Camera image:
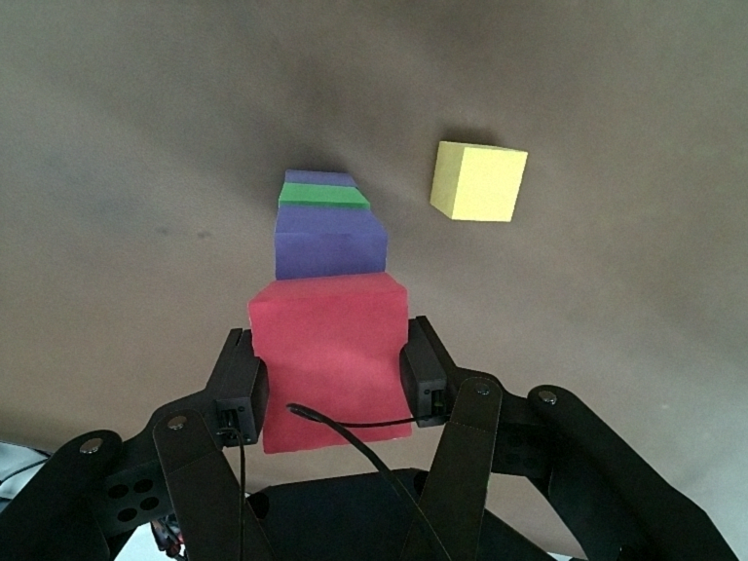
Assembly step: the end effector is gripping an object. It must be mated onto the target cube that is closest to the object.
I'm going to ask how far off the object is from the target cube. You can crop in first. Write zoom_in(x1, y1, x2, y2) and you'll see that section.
zoom_in(140, 190, 490, 540)
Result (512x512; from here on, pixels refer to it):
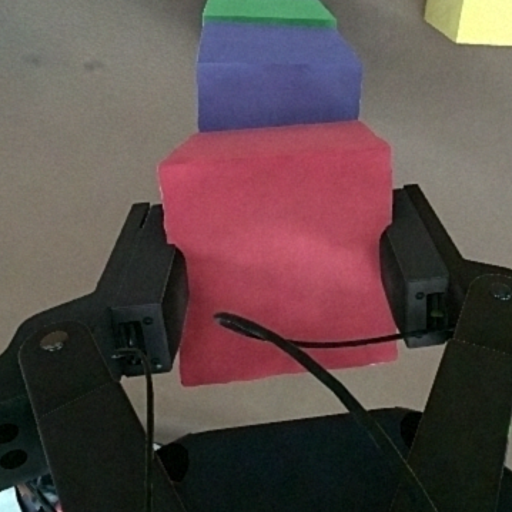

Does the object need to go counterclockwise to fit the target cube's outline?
No

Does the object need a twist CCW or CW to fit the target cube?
It needs a 5° twist CW.

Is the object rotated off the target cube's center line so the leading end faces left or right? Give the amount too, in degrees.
2° right

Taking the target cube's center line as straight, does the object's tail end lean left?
Yes

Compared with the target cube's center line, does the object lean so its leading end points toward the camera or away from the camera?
Away

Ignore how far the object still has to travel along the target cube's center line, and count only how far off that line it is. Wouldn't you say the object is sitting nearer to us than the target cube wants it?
No

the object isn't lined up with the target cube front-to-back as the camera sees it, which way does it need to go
forward, toward the camera
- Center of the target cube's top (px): (279, 139)
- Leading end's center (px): (283, 203)
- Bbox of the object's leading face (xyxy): [192, 119, 365, 286]
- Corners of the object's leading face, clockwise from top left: (192, 130), (359, 119), (365, 270), (207, 286)
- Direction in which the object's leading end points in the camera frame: [-0.12, -0.16, 0.98]
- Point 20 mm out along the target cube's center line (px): (284, 166)
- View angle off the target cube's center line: 27°
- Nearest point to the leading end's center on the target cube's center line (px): (281, 152)
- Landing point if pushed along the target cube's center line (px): (280, 189)
